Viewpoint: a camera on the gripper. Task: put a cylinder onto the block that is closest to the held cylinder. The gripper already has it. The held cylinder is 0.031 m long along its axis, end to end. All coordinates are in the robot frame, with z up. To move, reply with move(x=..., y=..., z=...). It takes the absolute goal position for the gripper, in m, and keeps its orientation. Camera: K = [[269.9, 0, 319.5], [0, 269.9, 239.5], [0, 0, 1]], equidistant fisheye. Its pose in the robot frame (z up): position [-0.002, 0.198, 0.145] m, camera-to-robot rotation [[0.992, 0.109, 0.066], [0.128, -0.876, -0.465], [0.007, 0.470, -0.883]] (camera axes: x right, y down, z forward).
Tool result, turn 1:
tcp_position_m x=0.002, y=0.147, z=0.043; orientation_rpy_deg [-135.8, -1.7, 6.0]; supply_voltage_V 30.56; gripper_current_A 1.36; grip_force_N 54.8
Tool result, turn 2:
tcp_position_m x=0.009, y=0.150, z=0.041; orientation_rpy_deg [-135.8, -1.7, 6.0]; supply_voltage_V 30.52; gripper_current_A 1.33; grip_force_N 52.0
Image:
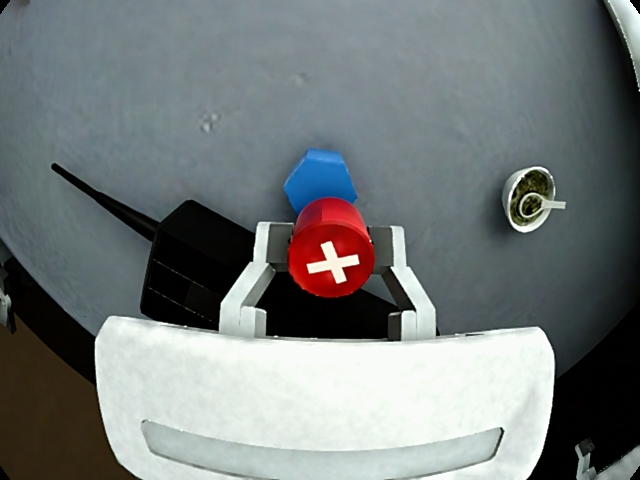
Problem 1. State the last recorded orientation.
[-135.8, -1.7, 6.0]

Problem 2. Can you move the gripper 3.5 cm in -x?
move(x=-0.026, y=0.150, z=0.041)

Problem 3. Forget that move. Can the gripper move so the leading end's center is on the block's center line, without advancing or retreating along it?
move(x=0.003, y=0.166, z=0.041)
